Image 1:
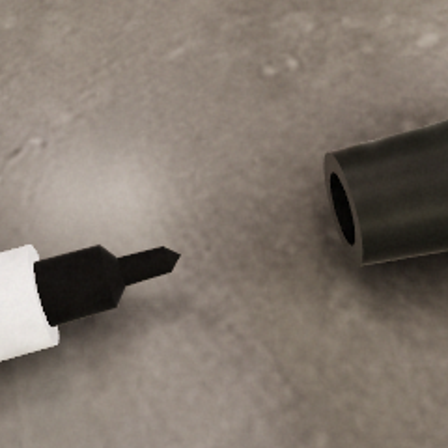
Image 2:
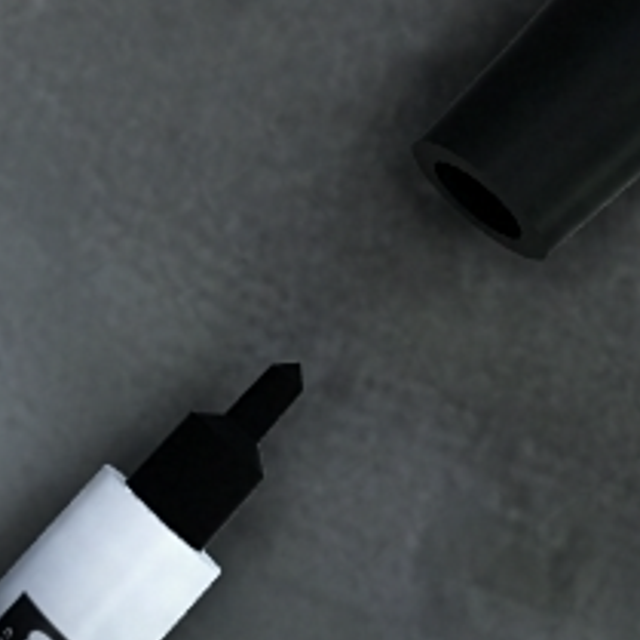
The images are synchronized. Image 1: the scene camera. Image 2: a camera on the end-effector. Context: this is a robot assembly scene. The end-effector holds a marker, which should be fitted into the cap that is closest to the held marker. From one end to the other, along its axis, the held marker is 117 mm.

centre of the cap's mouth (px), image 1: [342, 208]
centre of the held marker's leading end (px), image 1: [180, 255]
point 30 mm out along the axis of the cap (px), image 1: [133, 254]
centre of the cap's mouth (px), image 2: [477, 199]
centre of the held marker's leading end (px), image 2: [300, 362]
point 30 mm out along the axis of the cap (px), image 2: [256, 408]
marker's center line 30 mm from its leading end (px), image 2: [102, 583]
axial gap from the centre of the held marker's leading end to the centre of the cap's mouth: 23.4 mm
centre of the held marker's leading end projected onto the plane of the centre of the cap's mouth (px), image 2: [470, 202]
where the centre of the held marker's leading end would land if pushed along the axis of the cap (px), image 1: [342, 219]
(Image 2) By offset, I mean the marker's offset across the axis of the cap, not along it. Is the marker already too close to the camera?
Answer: No
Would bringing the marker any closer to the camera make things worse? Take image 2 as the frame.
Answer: No
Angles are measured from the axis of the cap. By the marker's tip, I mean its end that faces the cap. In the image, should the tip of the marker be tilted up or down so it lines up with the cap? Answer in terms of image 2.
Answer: down
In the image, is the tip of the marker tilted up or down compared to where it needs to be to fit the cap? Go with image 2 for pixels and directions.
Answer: up
